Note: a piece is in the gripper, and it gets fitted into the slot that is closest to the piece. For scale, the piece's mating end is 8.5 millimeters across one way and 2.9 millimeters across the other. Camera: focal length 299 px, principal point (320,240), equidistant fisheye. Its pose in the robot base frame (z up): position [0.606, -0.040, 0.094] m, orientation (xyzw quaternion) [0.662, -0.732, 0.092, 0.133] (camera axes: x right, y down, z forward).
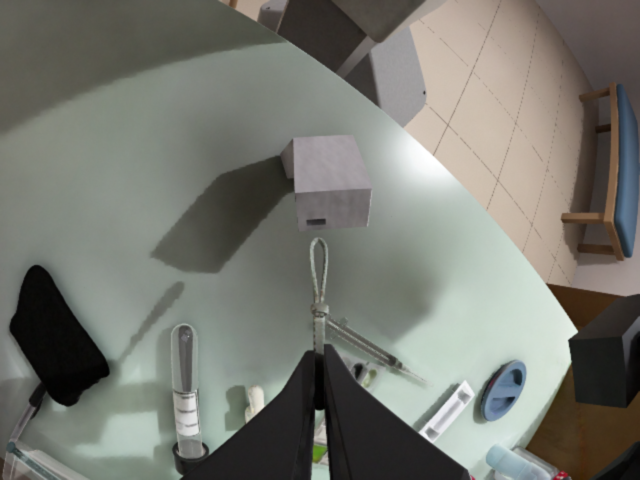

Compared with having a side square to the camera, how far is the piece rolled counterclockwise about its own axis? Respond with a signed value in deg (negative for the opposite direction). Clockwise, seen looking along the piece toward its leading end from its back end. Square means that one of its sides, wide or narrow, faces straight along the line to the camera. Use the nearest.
-11
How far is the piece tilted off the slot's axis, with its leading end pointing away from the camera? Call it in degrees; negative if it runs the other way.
0
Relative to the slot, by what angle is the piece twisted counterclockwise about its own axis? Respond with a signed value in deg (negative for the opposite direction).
-12
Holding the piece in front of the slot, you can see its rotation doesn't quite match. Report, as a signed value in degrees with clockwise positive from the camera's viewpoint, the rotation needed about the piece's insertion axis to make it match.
-12 degrees
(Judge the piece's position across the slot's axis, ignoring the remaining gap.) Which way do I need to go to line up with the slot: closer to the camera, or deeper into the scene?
Closer to the camera.
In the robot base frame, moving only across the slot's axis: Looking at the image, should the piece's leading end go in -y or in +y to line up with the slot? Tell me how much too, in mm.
1.3 mm +y
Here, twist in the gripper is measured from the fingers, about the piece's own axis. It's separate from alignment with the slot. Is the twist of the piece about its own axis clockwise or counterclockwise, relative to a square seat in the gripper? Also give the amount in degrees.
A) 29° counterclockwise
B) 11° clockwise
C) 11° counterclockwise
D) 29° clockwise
B
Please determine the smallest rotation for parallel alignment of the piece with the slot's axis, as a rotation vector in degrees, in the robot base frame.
[3, 1, 3]
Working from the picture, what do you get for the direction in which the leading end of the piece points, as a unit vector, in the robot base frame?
[0.67, -0.28, -0.69]
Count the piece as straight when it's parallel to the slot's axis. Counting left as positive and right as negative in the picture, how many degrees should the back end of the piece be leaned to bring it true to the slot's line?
-4°
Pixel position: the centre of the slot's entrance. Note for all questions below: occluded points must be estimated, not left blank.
(316,222)
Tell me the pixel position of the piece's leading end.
(318,239)
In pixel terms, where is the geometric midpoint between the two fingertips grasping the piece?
(319,359)
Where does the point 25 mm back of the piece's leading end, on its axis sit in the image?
(318,280)
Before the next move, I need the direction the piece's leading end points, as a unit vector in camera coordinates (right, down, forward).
[-0.01, -0.72, 0.69]
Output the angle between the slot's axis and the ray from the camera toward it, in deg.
43
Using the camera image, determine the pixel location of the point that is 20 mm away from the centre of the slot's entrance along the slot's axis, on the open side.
(319,251)
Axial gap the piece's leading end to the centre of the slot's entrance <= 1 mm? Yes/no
no
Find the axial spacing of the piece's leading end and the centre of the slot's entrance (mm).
7.4
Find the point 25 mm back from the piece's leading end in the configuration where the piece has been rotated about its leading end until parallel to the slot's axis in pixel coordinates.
(322,280)
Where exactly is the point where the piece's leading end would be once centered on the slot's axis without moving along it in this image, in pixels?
(317,232)
